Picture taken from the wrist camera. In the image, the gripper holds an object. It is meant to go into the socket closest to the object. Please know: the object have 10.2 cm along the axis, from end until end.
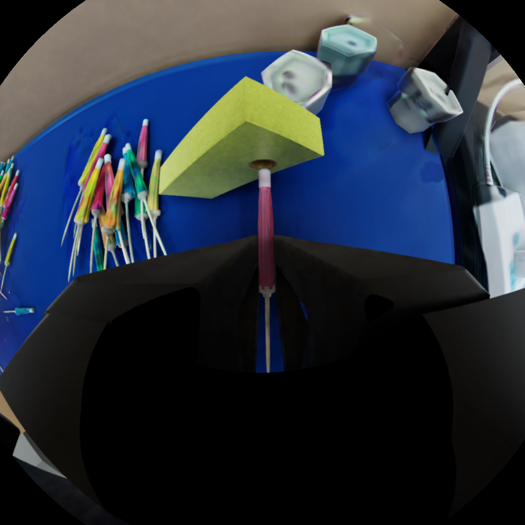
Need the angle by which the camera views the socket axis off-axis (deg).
68°

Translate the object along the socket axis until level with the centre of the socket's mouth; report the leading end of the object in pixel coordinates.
(264, 165)

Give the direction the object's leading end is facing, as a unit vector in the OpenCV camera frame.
[-0.02, -0.99, -0.16]

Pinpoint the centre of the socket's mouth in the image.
(263, 164)

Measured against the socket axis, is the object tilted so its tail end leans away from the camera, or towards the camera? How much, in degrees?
away, 5°

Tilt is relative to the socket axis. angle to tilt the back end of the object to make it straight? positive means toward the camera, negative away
+5°

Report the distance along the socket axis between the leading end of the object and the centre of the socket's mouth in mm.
2 mm

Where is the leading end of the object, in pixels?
(264, 169)

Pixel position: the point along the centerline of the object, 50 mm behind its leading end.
(266, 284)

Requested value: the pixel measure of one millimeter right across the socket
2.4
